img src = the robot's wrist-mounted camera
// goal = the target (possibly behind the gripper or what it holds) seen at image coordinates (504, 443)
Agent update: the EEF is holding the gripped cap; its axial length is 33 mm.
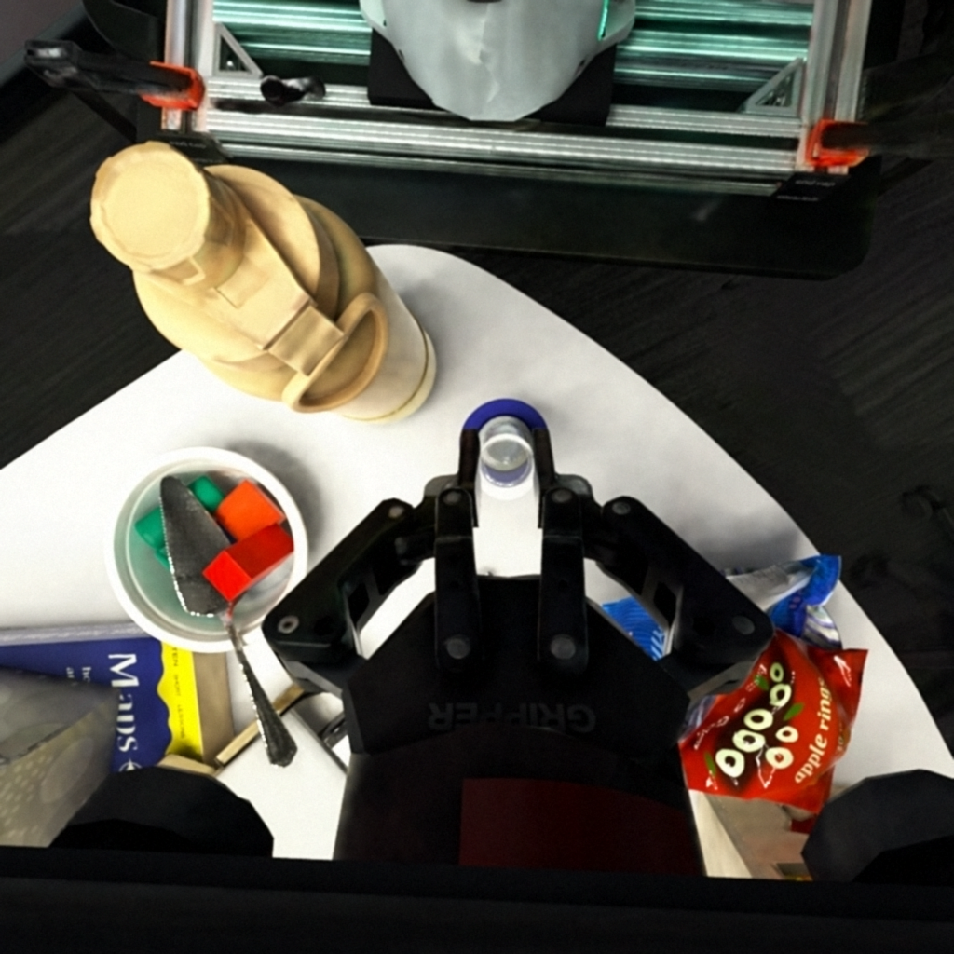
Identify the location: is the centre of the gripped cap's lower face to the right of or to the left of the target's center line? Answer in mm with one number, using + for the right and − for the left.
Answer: 0.7
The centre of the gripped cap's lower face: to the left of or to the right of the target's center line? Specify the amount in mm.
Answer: Right, 0.7 mm
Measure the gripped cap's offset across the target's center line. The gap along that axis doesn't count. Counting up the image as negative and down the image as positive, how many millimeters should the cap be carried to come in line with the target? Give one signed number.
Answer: -11.6 mm
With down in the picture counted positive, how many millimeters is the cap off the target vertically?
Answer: 11.6 mm
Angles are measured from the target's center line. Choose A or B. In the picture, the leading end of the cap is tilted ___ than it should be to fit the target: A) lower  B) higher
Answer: A
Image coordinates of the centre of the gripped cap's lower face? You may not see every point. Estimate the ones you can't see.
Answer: [506, 469]
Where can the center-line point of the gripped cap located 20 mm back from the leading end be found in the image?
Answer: [506, 464]
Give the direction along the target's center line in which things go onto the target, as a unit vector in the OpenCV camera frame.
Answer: [0.05, -0.06, 1.00]
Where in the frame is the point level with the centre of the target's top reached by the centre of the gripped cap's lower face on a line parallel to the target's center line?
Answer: [506, 468]
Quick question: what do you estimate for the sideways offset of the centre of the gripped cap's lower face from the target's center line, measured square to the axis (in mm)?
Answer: 11.6 mm
